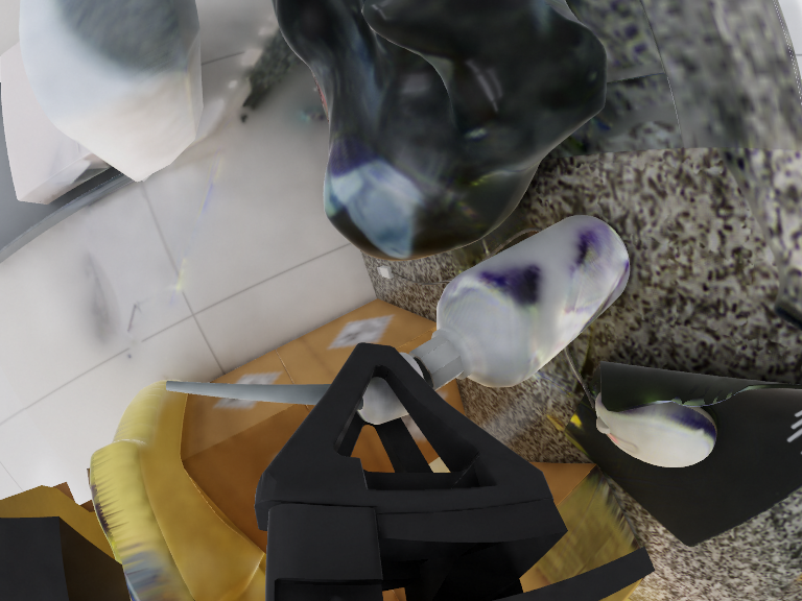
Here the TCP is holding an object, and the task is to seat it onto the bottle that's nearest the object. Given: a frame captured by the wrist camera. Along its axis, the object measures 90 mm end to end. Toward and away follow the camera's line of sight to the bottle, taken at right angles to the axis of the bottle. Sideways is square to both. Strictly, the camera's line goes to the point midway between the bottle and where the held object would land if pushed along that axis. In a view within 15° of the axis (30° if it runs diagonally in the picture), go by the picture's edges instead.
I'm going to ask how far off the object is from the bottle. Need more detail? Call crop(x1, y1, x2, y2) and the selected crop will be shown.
crop(230, 290, 470, 530)
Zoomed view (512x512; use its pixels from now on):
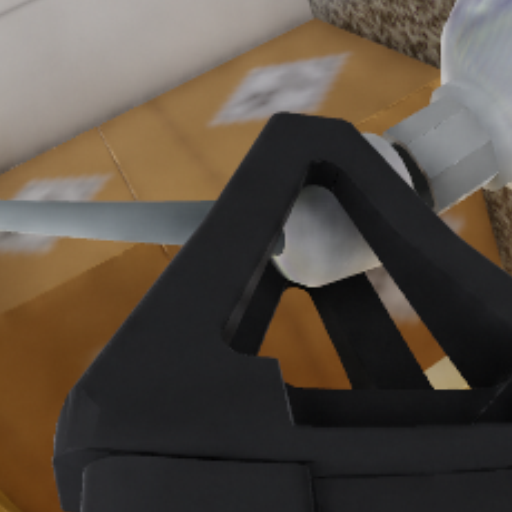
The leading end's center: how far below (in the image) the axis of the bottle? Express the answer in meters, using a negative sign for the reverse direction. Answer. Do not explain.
0.000
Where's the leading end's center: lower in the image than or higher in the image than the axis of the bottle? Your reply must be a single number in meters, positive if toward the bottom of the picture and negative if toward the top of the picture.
0.000
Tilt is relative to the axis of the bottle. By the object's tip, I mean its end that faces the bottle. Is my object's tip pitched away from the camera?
Yes.
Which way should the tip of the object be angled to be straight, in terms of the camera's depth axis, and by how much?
Toward the camera, 17°
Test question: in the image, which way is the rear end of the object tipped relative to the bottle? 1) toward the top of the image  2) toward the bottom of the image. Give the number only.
1
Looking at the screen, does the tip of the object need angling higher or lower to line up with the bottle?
Higher
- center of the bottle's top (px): [407, 177]
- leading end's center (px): [377, 197]
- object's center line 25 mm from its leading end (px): [259, 229]
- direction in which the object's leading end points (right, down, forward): [0.82, -0.11, 0.57]
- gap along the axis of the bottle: 0.007 m
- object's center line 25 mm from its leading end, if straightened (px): [263, 263]
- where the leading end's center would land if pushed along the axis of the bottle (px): [408, 177]
